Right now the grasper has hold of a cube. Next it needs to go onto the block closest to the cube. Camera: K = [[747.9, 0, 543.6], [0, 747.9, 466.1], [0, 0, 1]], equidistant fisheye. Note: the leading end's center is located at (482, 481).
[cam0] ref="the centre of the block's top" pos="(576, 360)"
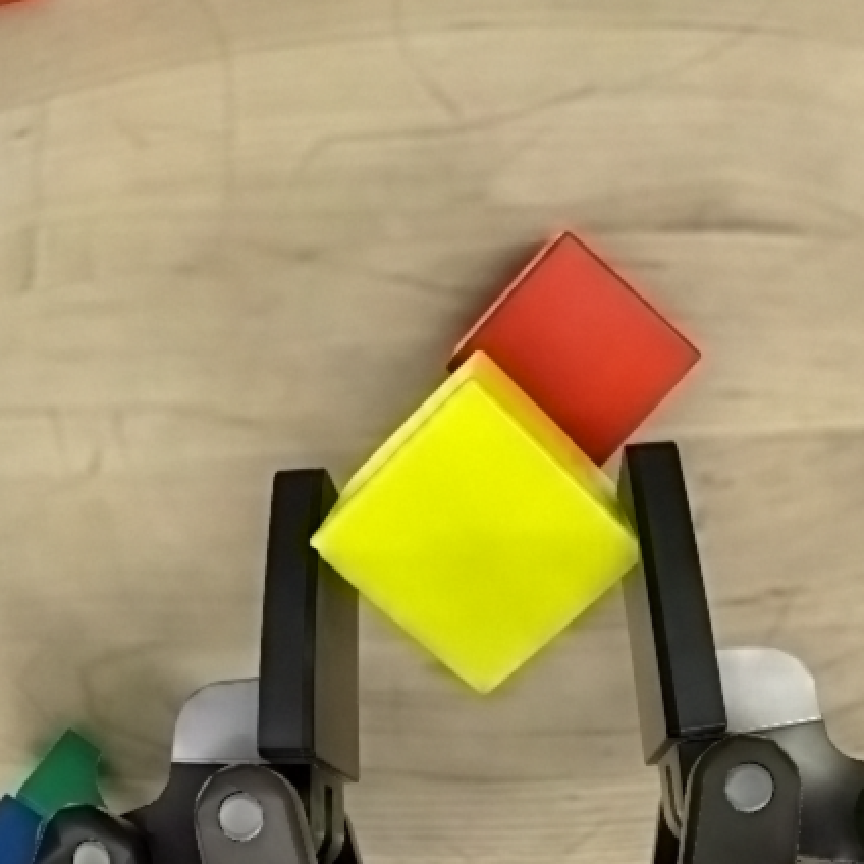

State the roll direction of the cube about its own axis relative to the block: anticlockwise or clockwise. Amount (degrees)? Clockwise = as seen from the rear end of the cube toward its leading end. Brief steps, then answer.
Across its leading end, its midline runs from (412, 413) to (550, 545)
Matched to the block, that would run from (408, 418) to (554, 540)
So it's rolled about 4° clockwise
So: 4 degrees clockwise
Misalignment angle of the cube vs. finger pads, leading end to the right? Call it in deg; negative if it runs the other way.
0
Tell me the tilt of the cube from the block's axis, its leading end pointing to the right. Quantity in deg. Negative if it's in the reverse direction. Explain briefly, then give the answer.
Leading end at (482, 481)
20 mm back along its center line: (479, 524)
If it were straight, that would be at (480, 524)
The difference has a component of 1.6 px to the left
At about 7.74 px/mm, that's 1.6 / 7.74 = 0.2 mm
Its rear end leans asin(0.2 / 20) = 1° that way, so its leading end points to the right
So: 1
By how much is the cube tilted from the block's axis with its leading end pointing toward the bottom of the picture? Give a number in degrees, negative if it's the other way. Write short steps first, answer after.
Leading end at (482, 481)
20 mm back along its center line: (479, 524)
If it were straight, that would be at (480, 524)
The difference has a component of 0.3 px toward the bottom of the picture
At about 7.31 px/mm, that's 0.3 / 7.31 = 0.0 mm
Its rear end leans asin(0.0 / 20) = 0° that way
So: 0
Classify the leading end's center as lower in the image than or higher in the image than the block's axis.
Lower
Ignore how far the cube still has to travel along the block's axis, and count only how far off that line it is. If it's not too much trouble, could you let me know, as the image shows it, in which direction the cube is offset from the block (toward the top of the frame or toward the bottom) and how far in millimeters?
Toward the bottom of the frame, 17.9 mm
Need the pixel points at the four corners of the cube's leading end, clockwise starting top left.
(479, 347), (615, 484), (487, 602), (350, 477)
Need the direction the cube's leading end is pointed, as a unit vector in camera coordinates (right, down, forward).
[-0.05, -0.26, 0.96]
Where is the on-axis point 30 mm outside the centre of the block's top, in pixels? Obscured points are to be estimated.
(603, 391)
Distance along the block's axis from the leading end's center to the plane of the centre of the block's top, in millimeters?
Hard to tell from nearly end-on: about 0 to 8 mm. A side view would help.
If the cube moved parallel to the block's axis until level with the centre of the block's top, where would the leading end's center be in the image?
(483, 472)
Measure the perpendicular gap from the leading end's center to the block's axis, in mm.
23.3
